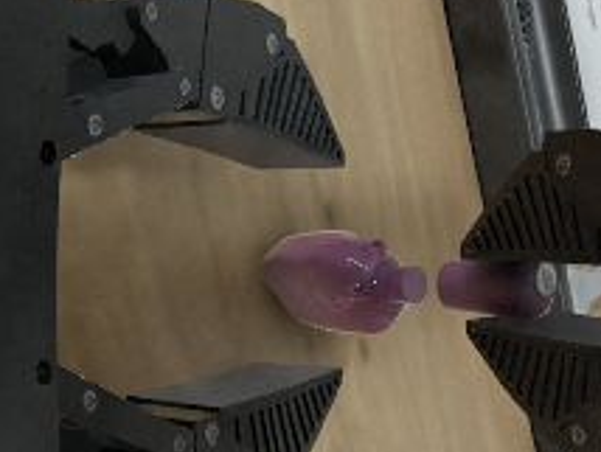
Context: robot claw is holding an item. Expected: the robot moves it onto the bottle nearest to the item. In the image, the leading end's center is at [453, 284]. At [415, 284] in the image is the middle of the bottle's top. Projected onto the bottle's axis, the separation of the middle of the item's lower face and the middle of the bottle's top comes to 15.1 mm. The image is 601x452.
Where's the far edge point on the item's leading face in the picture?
[471, 284]
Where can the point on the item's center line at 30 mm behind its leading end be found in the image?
[533, 287]
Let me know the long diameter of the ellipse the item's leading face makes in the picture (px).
52 px
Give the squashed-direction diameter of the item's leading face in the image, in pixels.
36 px
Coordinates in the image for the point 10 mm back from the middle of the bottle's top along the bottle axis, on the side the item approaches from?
[439, 285]
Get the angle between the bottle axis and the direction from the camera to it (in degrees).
47°
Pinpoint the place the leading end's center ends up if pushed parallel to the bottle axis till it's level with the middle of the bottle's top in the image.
[415, 284]
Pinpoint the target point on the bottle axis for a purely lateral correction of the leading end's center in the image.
[453, 285]
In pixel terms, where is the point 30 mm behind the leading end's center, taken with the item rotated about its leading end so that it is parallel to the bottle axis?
[538, 284]
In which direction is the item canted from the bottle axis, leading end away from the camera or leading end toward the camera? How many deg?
Away, 4°
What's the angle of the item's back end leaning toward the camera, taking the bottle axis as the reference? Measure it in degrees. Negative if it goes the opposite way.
4
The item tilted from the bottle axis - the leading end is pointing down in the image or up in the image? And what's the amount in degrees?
Up, 1°
